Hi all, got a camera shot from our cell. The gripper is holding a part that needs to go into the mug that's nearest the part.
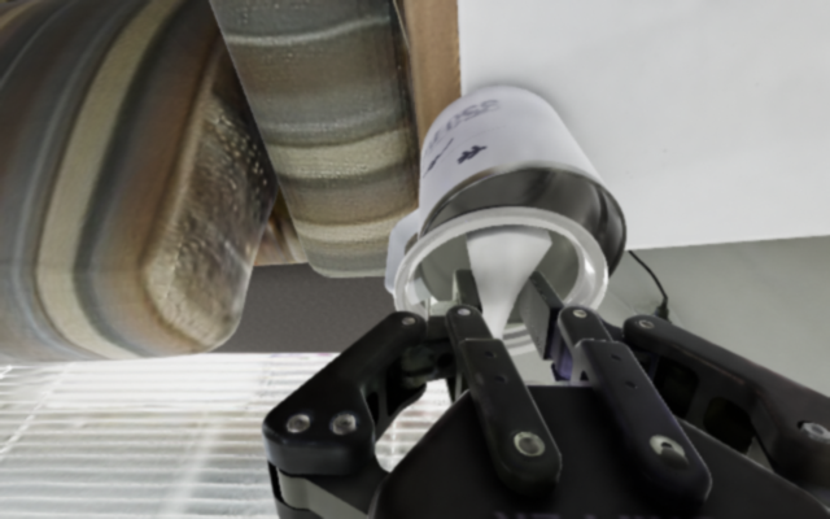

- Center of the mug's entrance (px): [518, 259]
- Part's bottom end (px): [494, 281]
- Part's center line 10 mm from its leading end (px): [497, 297]
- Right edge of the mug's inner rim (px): [623, 238]
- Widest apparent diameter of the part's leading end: 191 px
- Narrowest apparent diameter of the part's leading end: 130 px
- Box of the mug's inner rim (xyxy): [420, 171, 622, 322]
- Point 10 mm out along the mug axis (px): [522, 275]
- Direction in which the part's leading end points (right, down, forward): [0.02, -0.68, 0.73]
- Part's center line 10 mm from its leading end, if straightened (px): [497, 297]
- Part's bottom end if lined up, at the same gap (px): [519, 262]
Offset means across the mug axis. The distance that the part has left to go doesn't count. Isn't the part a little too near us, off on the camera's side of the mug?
No
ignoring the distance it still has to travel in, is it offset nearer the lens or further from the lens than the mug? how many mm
further from the lens, 8.2 mm
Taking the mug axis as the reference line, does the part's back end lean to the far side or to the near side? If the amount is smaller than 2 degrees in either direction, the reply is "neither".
neither
